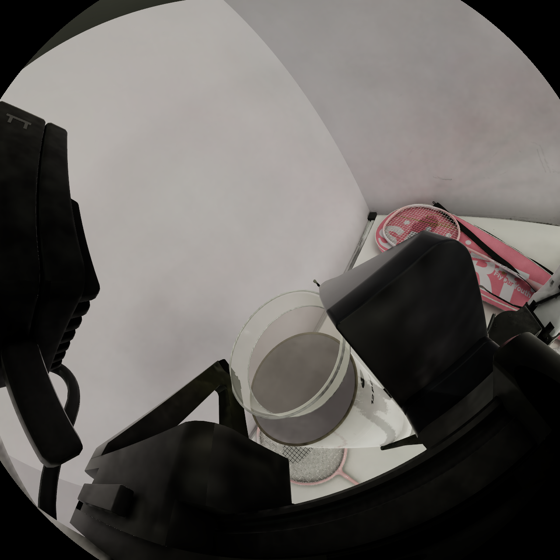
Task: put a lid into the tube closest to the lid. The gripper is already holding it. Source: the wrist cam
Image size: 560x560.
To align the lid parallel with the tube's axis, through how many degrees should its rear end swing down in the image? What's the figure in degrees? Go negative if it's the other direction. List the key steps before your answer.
Leading end at [293, 357]
10 mm back along its center line: [282, 351]
If it were straight, that would be at [282, 350]
The difference has a component of 0.9 px down in the image
At about 2.08 px/mm, that's 0.9 / 2.08 = 0.4 mm
Its rear end leans asin(0.4 / 10) = 2° that way, so its leading end points up in the image
Final answer: -2

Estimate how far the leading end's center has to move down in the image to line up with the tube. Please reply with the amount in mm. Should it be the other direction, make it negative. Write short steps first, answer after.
Leading end at [293, 357], tube at [297, 385]
Gap along the axis ≈ 10.8 mm
Pushed straight in, it lands at [303, 364]
Its miss has a component of 21.2 px up in the image
Scale that way ≈ 1.85 px/mm
Offset = 21.2 / 1.85 = 11.5 mm
Final answer: 11.5

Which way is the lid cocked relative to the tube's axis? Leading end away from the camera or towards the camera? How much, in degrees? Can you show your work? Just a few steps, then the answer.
If it were straight, the lid would be seen about 39° from end-on
It's seen about 39° from end-on
Its rear end leans 39 - 39 = 0°
Final answer: 0 degrees

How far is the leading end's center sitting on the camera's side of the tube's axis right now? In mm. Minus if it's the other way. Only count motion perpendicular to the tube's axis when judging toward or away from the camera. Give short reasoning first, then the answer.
Leading end at [293, 357], tube at [297, 385]
Gap along the axis ≈ 10.8 mm
Pushed straight in, it lands at [303, 364]
Its miss has a component of 6.0 px away from the camera
Scale that way ≈ 1.52 px/mm
Offset = 6.0 / 1.52 = 3.9 mm
Final answer: -3.9
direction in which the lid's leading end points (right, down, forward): [0.58, 0.56, 0.59]
